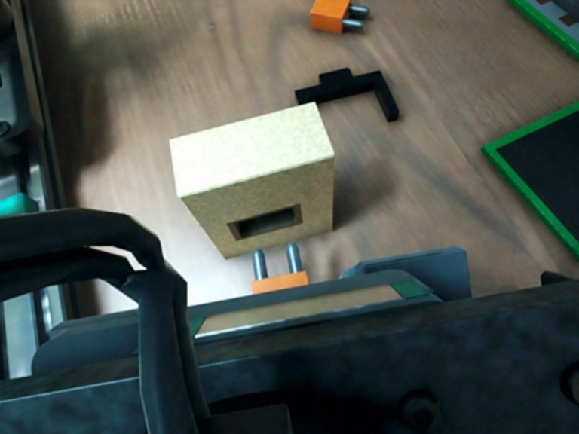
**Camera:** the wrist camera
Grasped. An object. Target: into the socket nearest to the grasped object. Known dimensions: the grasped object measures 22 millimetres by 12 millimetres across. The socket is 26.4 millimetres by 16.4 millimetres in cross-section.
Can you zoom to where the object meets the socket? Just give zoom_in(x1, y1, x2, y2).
zoom_in(180, 160, 340, 320)
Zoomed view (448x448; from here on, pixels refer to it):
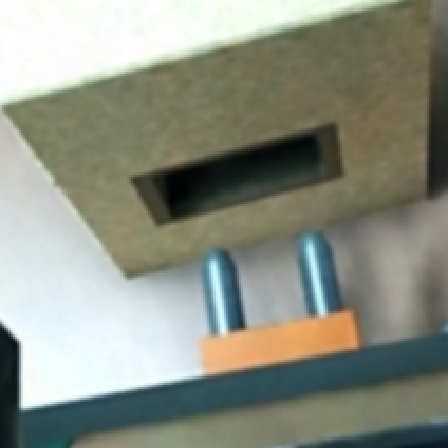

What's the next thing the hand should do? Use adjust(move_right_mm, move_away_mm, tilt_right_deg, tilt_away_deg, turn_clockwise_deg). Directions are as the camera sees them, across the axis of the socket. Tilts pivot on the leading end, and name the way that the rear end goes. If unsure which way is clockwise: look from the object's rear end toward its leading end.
adjust(-0.6, 5.5, 4, -4, -1)
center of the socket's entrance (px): (242, 177)
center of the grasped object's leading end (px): (263, 242)
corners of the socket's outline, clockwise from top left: (150, 177), (318, 132), (325, 177), (172, 218)
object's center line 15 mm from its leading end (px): (280, 340)
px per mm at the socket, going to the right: 6.3
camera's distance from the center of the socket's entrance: 17.1 cm
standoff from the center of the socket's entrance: 14.1 mm
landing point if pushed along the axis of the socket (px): (242, 161)
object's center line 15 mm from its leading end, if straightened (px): (287, 336)
